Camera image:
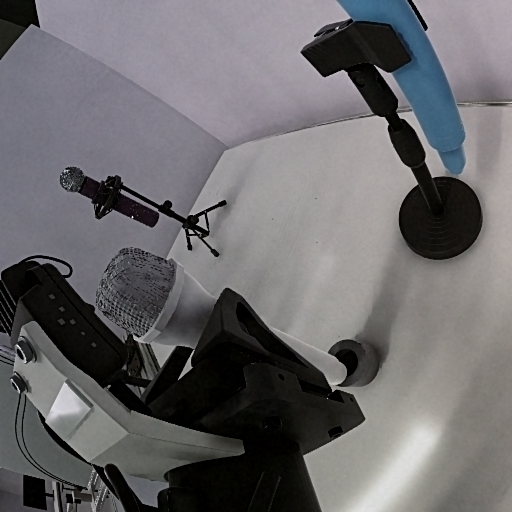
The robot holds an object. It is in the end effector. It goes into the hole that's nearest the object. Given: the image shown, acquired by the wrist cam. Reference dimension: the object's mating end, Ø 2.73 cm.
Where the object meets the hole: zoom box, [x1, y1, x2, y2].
[290, 320, 390, 420]
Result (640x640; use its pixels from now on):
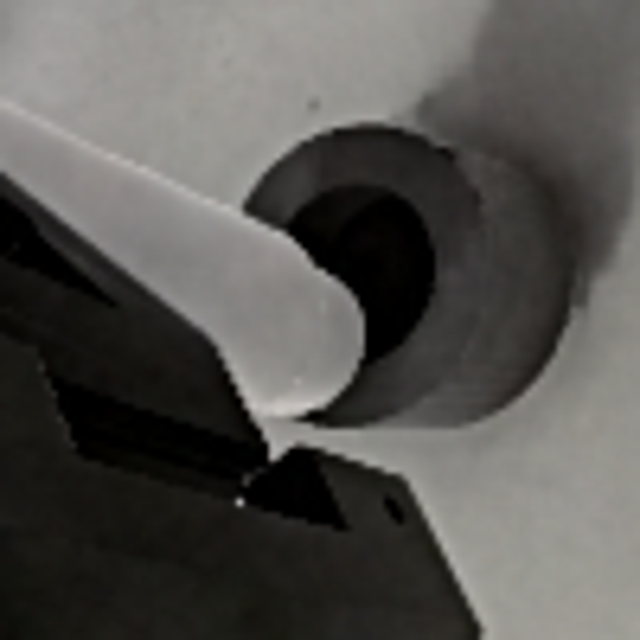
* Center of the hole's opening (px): [349, 274]
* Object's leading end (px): [302, 343]
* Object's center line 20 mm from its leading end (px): [243, 324]
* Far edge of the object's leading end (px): [242, 333]
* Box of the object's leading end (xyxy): [240, 273, 367, 414]
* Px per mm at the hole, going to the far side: 5.2
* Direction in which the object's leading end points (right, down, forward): [0.69, 0.48, 0.54]
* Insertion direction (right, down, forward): [0.72, 0.40, 0.57]
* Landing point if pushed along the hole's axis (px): [315, 344]
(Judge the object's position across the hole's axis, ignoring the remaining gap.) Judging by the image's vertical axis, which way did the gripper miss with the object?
Down
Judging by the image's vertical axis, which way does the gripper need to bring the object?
Up
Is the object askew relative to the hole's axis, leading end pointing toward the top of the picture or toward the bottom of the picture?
Down
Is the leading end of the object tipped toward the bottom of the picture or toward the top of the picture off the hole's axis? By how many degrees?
Down, 5°
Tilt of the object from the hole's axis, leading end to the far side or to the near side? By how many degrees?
0°
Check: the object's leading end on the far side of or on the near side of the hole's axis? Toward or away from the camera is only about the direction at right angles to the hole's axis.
Far side
